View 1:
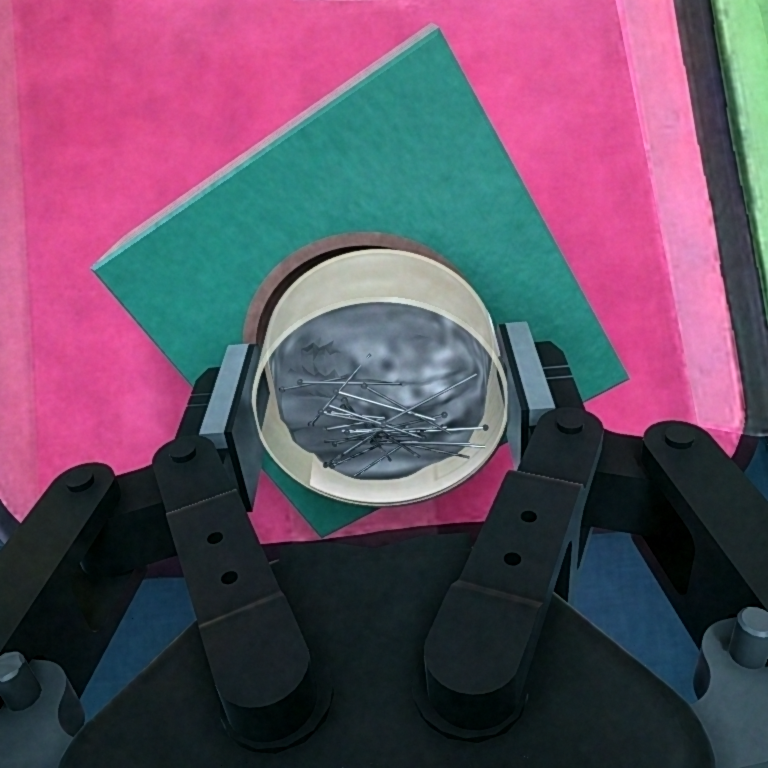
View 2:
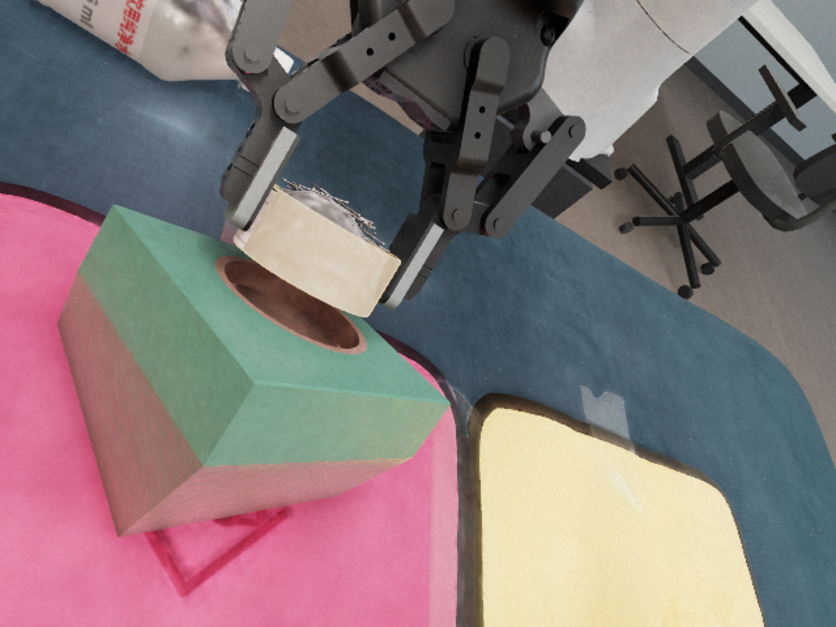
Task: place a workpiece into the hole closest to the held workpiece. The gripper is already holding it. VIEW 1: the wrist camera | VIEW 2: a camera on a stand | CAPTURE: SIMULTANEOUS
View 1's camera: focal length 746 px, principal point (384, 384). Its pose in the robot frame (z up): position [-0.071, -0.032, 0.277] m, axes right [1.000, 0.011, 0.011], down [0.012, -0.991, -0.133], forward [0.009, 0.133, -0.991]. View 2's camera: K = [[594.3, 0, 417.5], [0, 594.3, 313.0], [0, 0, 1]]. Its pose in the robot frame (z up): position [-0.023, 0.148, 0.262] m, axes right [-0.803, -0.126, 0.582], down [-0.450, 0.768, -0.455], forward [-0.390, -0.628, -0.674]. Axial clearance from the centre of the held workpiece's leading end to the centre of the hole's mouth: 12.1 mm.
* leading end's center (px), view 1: (380, 354)
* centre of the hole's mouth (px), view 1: (366, 352)
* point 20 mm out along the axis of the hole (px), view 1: (365, 387)
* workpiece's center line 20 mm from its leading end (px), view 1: (380, 399)
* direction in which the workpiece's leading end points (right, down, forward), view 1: [0.00, -0.56, 0.83]
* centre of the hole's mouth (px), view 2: (294, 303)
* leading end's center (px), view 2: (302, 277)
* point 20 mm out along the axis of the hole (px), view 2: (320, 261)
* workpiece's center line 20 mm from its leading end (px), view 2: (329, 232)
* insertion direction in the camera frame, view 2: [-0.55, 0.82, 0.19]
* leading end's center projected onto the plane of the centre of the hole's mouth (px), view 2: (286, 303)
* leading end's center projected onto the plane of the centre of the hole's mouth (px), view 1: (380, 335)

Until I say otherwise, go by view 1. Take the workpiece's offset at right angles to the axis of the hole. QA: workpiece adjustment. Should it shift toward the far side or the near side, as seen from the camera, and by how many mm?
Far side, 5.3 mm

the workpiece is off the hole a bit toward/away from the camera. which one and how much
toward, 5.3 mm

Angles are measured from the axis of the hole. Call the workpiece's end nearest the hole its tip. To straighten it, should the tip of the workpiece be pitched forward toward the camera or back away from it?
The tip should be pitched back away from the camera.

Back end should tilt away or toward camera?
toward

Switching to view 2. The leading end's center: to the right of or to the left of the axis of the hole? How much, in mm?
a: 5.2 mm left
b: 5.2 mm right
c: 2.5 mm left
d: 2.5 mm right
c

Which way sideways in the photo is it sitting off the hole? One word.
left

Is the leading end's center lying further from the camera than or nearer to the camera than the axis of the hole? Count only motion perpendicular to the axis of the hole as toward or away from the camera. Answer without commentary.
nearer

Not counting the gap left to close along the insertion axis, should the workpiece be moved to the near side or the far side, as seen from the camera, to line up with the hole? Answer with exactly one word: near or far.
far
